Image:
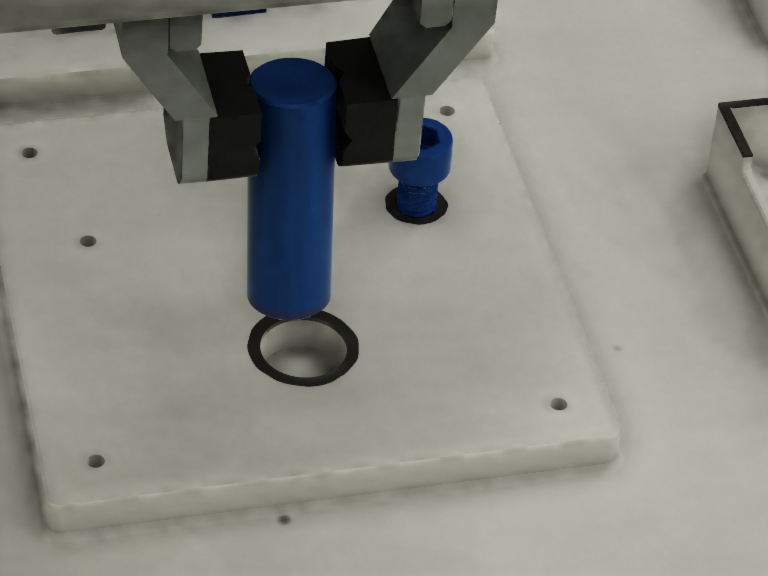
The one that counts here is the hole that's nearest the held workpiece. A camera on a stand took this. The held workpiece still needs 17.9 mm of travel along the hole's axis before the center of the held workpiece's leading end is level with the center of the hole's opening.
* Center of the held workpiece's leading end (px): (288, 295)
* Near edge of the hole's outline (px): (302, 377)
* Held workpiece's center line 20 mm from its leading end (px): (290, 211)
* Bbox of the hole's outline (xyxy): [260, 316, 347, 377]
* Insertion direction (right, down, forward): [-0.06, 0.73, 0.68]
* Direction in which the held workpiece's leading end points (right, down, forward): [-0.03, 0.79, 0.62]
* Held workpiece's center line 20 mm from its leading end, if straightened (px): (292, 217)
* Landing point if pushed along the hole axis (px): (285, 362)
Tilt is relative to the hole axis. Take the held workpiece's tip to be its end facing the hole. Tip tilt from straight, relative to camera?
5° toward the camera.
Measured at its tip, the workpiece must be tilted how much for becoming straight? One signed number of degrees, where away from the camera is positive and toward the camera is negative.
+5°
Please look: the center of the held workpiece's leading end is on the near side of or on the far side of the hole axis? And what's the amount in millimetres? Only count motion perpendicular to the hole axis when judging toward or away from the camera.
5 mm to the near side
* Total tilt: 5°
